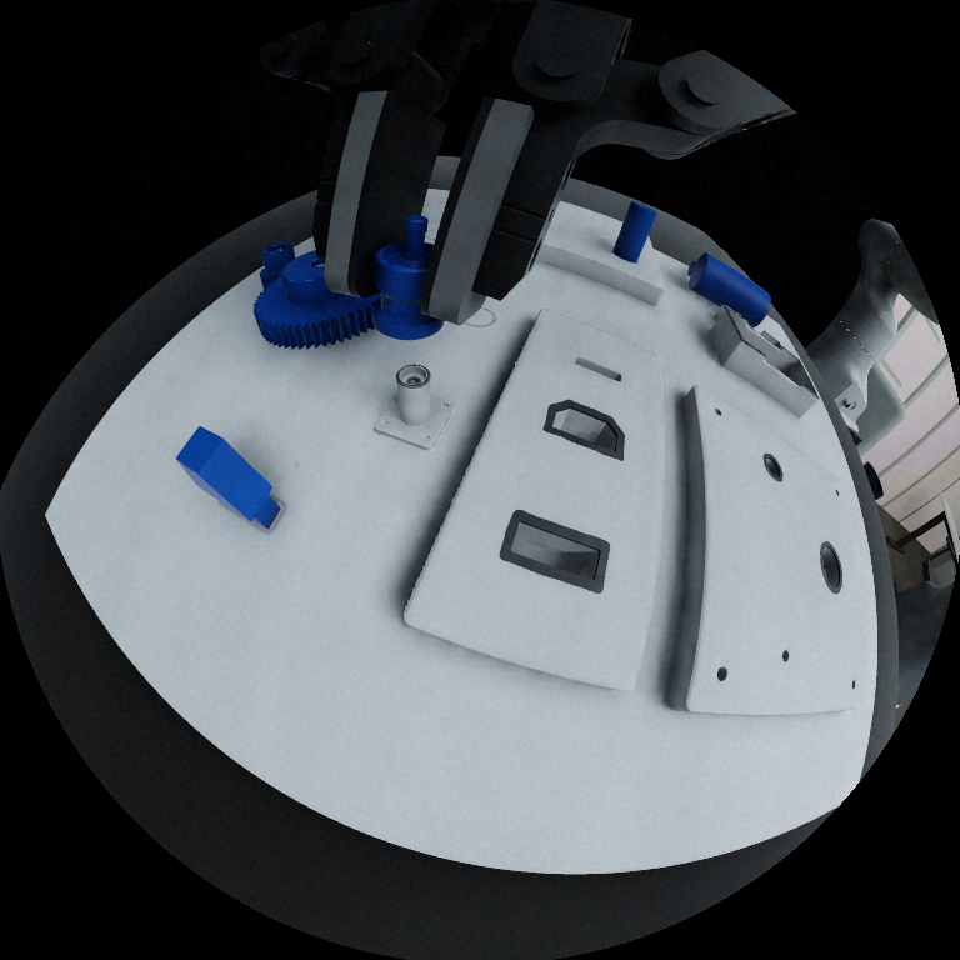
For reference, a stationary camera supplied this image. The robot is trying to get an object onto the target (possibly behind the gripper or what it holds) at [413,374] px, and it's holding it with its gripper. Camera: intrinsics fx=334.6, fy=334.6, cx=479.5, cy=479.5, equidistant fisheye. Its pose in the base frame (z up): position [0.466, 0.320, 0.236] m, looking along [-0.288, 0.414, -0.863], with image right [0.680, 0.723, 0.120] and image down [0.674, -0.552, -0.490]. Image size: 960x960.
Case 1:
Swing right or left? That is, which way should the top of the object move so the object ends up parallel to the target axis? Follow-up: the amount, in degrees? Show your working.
Leading end at (408, 319)
20 mm back along its center line: (416, 229)
If it were straight, that would be at (408, 227)
The difference has a component of 8.1 px right
At about 6.01 px/mm, that's 8.1 / 6.01 = 1.3 mm
Its top leans asin(1.3 / 20) = 4° that way, so its leading end points left
Answer: Left, 4 degrees
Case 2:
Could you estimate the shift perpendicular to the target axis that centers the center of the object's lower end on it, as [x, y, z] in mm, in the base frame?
[-0.8, 1.4, 0.0]
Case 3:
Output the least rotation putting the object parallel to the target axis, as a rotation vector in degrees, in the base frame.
[2, -4, 0]
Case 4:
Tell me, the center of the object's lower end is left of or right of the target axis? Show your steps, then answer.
Leading end at (408, 319), target at (413, 374)
Gap along the axis ≈ 17.0 mm
Pushed straight on, it lands at (410, 379)
Its miss has a component of 2.9 px left
Scale that way ≈ 4.17 px/mm
Offset = 2.9 / 4.17 = 0.7 mm
Answer: Left
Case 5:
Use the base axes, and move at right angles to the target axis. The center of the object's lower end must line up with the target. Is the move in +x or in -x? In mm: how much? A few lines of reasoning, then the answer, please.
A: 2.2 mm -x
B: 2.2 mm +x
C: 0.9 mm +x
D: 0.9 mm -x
Move right ≈ 0.7 mm, along [0.56, 0.83, 0.00]
Move away from the camera ≈ 1.5 mm, along [-0.83, 0.56, 0.00]
x: 0.7 × 0.56 + 1.5 × -0.83 = -0.9 mm
Answer: D
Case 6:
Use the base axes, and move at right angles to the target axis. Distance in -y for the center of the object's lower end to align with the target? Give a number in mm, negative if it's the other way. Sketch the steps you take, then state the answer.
Move right ≈ 0.7 mm, along [0.56, 0.83, 0.00]
Move away from the camera ≈ 1.5 mm, along [-0.83, 0.56, 0.00]
y: 0.7 × 0.83 + 1.5 × 0.56 = 1.4 mm
Answer: -1.4
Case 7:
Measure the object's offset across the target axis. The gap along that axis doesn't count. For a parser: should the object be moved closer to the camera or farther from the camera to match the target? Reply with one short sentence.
It should be moved farther from the camera.
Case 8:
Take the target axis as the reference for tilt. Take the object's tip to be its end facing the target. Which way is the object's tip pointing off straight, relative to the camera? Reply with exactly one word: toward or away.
away
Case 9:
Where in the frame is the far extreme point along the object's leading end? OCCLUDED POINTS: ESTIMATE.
(408, 301)
